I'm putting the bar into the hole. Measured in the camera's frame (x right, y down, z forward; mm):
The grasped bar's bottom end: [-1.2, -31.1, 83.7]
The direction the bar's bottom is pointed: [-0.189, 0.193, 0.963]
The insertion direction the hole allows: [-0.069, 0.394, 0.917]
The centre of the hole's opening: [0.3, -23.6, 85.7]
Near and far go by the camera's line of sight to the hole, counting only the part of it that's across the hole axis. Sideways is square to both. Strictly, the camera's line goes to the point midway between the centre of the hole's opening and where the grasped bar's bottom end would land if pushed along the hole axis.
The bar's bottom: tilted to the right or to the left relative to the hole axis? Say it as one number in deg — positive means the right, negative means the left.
-7.9
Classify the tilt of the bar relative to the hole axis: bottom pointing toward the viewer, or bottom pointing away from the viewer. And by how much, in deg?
Away, 11.3°
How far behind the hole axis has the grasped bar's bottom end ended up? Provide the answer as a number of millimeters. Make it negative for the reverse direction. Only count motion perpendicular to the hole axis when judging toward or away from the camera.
5.9
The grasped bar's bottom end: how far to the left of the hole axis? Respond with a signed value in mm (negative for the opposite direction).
2.2
